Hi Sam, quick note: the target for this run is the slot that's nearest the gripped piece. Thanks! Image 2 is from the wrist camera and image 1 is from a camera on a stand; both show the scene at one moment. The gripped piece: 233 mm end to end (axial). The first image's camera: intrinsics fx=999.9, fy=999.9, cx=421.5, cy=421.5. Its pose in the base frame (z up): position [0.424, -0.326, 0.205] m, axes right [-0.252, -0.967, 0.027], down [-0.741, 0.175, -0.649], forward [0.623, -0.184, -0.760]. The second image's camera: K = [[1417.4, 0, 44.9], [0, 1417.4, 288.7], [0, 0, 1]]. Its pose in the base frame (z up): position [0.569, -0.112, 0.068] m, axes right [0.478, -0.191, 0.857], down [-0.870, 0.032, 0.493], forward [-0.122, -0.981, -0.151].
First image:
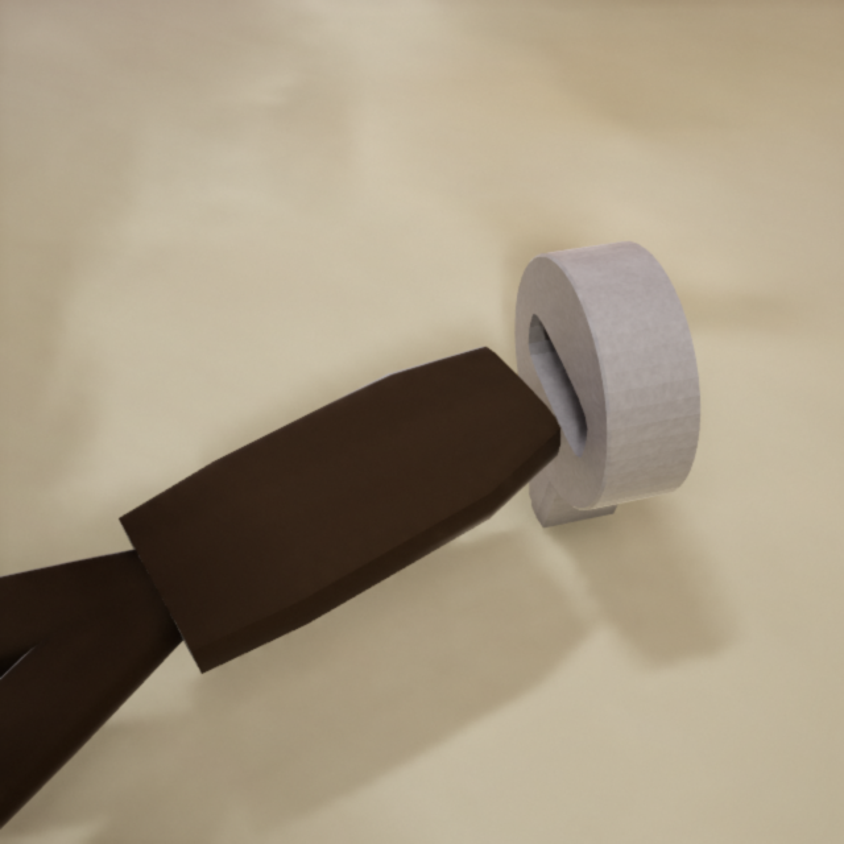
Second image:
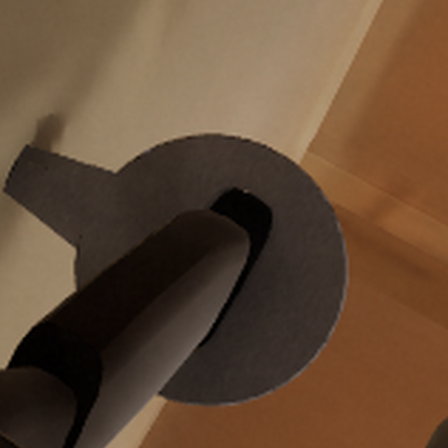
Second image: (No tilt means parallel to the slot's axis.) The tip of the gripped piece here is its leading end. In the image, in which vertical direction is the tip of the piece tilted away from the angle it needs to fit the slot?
Up

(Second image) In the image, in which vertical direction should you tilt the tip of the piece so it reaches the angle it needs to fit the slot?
Down

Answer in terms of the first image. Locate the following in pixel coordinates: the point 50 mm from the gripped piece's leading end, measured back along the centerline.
(313, 517)

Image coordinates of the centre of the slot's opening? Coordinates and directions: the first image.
(555, 383)

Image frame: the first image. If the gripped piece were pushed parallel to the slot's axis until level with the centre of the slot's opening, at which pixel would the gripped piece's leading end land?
(558, 391)

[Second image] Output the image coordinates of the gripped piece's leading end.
(197, 278)

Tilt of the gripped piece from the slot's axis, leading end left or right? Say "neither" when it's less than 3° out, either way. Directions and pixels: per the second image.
Right

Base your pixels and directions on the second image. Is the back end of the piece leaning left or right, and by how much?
Left, 13°

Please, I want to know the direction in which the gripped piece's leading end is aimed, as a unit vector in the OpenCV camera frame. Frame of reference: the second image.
[0.40, -0.30, 0.87]

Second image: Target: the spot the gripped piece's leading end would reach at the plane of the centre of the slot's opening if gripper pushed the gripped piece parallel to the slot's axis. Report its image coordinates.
(201, 277)

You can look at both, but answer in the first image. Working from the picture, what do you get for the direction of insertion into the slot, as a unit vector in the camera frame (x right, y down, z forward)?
[0.97, -0.17, 0.18]

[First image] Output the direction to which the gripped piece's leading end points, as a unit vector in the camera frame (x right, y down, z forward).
[0.82, -0.46, 0.34]

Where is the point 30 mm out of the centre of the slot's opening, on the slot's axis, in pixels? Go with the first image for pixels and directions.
(417, 408)

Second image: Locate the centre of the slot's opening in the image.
(208, 270)

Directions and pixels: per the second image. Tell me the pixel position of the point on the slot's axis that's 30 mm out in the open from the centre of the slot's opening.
(195, 274)

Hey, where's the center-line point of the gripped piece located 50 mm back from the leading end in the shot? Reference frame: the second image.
(103, 367)

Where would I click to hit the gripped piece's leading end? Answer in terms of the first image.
(520, 398)

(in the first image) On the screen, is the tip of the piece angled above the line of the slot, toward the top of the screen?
Yes
